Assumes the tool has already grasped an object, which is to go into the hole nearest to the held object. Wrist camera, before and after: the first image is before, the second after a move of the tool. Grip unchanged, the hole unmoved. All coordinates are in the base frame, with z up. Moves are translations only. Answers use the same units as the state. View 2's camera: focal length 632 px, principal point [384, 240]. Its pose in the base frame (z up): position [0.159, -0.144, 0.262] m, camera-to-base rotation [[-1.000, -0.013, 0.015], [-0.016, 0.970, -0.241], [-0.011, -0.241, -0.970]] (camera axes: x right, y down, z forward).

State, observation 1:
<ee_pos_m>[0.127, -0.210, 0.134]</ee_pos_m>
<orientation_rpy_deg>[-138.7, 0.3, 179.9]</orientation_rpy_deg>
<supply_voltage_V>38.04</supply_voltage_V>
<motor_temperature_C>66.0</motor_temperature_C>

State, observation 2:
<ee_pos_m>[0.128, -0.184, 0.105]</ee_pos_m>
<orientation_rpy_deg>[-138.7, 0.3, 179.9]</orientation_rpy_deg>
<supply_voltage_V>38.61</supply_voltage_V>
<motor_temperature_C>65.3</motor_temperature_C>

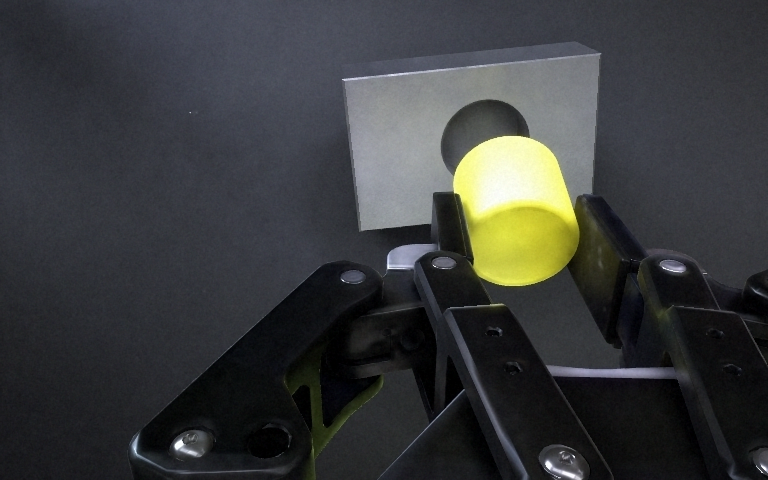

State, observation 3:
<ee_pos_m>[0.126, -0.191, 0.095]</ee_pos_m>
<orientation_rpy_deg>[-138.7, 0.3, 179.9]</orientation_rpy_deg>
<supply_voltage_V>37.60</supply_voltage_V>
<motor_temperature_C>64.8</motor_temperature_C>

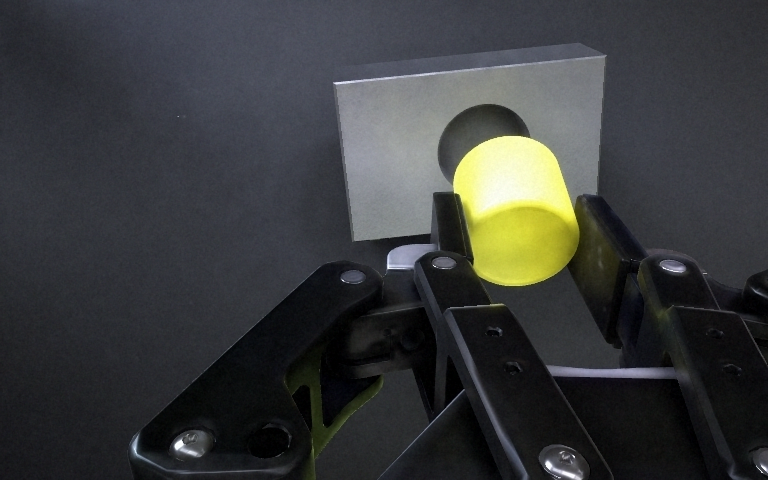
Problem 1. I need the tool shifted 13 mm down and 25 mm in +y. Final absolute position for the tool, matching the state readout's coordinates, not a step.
[0.126, -0.166, 0.082]
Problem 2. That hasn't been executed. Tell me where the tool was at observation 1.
[0.127, -0.210, 0.134]
